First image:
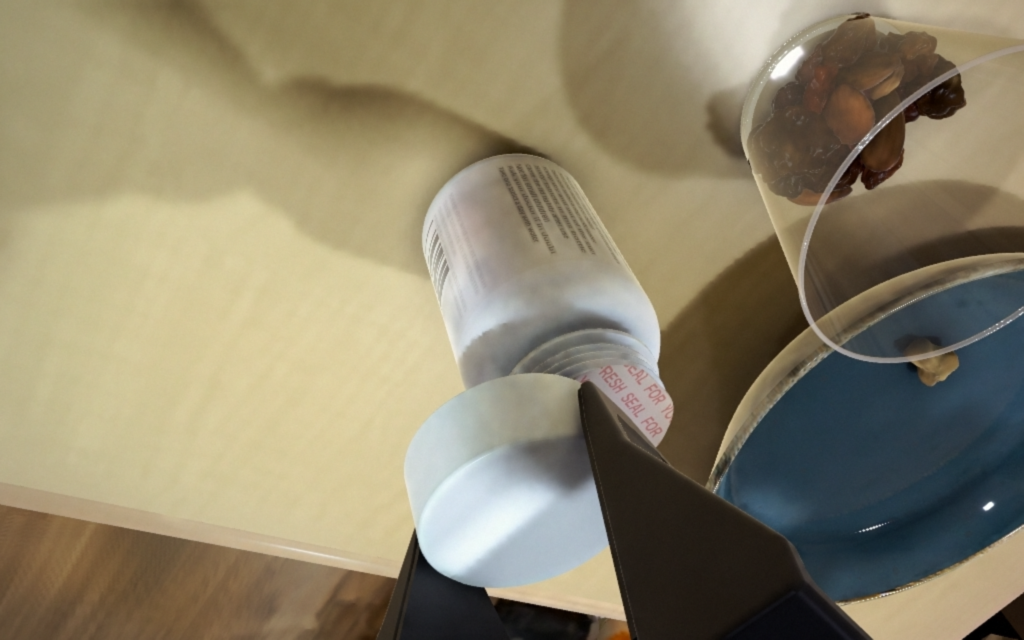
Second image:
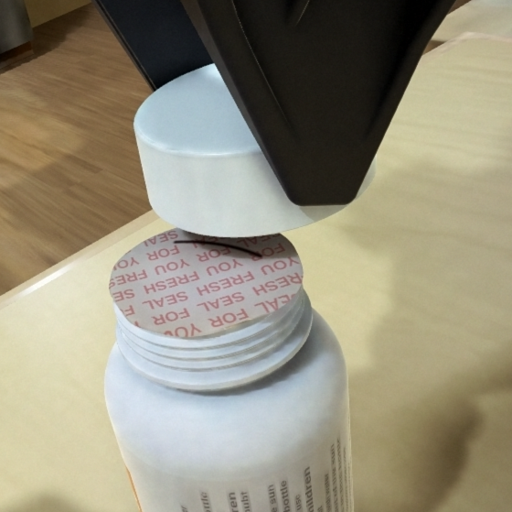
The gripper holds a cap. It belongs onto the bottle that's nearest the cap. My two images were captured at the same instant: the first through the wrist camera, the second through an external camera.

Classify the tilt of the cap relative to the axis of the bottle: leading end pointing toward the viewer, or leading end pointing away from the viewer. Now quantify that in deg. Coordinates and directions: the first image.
0 degrees
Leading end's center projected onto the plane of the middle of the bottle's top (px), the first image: (501, 426)

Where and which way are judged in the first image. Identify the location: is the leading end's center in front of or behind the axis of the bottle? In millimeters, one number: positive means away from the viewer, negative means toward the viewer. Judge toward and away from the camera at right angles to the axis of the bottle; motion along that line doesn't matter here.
-13.0
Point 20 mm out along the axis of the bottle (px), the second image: (183, 180)
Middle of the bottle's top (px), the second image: (200, 272)

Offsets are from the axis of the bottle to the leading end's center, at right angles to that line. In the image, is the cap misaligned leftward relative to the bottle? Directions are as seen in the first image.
Yes

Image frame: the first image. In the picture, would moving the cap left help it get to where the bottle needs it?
No
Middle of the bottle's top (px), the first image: (597, 431)
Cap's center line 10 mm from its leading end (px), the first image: (523, 490)
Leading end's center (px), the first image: (510, 453)
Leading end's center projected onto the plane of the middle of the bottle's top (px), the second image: (261, 210)
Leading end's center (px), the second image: (257, 175)
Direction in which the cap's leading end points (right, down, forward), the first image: [-0.25, -0.61, 0.76]
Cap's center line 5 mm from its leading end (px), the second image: (254, 153)

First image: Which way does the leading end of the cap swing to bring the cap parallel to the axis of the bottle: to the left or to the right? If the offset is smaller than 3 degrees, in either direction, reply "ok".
ok

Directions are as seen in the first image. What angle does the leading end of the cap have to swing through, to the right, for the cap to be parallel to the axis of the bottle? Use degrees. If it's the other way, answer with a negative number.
0
